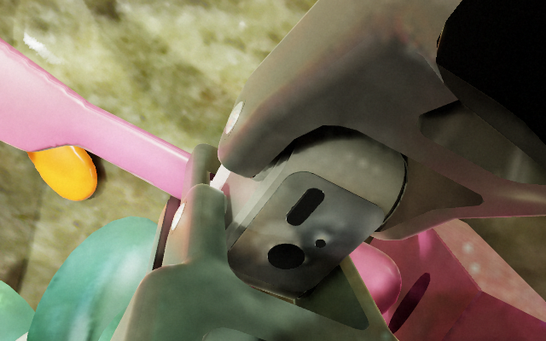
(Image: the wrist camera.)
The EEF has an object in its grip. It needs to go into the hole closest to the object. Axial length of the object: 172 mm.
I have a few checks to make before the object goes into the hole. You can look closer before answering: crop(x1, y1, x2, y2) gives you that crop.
crop(340, 201, 480, 341)
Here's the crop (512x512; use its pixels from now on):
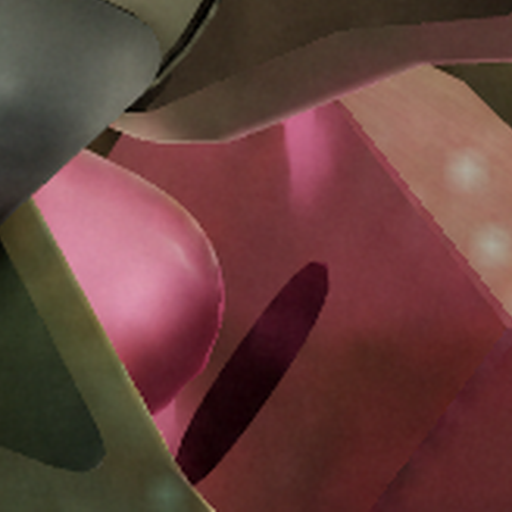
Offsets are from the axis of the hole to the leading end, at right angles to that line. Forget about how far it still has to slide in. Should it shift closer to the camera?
No
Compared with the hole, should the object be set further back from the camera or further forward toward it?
Further back
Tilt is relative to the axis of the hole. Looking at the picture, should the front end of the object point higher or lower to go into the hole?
higher
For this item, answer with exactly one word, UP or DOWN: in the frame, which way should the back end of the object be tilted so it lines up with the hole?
DOWN
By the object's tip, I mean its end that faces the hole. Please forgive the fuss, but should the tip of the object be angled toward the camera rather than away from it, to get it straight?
Yes
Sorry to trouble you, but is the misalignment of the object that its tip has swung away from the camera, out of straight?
Yes
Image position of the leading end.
(193, 377)
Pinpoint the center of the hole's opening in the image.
(250, 375)
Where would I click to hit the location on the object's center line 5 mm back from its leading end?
(142, 348)
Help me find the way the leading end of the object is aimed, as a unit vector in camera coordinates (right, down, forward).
[0.84, 0.51, 0.18]
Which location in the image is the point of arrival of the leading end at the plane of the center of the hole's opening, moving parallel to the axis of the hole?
(290, 424)
